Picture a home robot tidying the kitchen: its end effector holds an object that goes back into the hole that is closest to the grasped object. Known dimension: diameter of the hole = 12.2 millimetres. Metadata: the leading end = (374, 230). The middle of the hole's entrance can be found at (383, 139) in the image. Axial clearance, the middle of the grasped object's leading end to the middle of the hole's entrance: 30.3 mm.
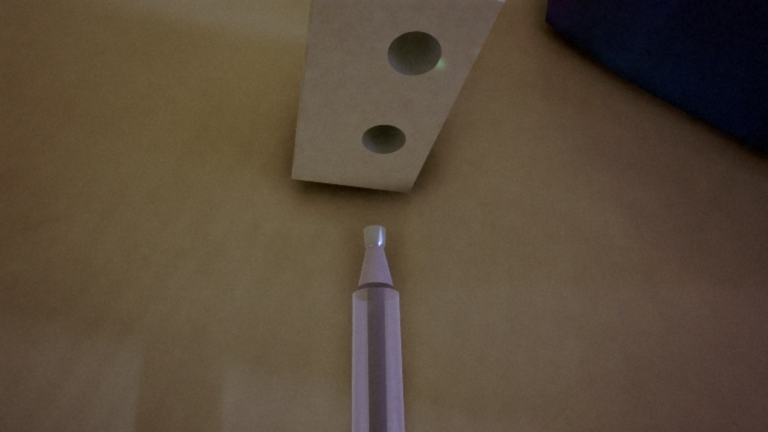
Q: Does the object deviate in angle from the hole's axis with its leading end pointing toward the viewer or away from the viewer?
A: Toward

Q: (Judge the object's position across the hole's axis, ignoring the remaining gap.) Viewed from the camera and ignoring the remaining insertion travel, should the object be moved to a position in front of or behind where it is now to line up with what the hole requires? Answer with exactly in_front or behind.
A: behind

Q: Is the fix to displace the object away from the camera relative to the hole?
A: Yes
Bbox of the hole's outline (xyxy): [361, 124, 405, 153]
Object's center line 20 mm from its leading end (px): (376, 312)
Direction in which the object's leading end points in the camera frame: [-0.03, -0.88, 0.47]
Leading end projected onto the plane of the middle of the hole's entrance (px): (373, 133)
